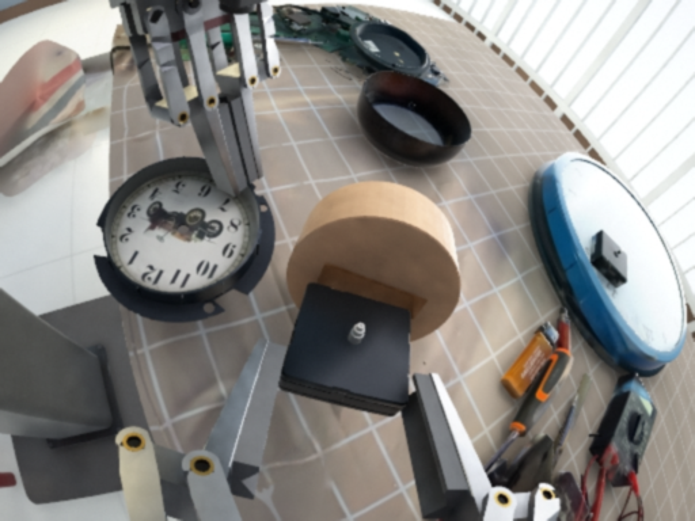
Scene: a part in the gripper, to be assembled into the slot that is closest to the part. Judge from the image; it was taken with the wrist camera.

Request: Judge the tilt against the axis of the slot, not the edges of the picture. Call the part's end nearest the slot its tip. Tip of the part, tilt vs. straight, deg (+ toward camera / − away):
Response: 2°
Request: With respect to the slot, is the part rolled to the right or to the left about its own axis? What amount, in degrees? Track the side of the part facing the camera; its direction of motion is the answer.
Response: 4° left
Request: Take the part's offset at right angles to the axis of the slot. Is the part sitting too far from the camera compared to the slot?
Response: Yes
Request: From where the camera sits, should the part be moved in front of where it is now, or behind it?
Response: in front
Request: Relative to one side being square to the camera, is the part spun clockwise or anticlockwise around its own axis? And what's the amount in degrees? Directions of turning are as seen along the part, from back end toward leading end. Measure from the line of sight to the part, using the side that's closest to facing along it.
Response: 10° clockwise
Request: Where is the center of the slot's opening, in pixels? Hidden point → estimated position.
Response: [372, 292]
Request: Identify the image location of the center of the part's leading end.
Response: [357, 304]
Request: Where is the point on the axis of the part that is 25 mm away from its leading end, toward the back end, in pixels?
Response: [350, 342]
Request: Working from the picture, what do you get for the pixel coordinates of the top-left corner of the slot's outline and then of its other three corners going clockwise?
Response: [325, 262], [428, 300], [413, 319], [315, 285]
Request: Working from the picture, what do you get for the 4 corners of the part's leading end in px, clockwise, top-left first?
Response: [309, 279], [411, 309], [400, 325], [304, 298]
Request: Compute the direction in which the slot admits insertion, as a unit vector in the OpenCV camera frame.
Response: [0.15, -0.62, 0.77]
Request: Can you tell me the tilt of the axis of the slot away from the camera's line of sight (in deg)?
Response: 44
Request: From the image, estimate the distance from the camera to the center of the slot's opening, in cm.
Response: 18.7 cm
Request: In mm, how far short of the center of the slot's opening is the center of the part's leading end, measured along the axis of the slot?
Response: 6.9 mm
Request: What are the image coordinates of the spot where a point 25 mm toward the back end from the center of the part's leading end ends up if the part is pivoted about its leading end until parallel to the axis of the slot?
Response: [350, 341]
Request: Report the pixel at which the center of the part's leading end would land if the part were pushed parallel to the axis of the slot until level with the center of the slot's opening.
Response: [358, 295]
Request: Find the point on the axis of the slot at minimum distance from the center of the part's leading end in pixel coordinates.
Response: [370, 301]
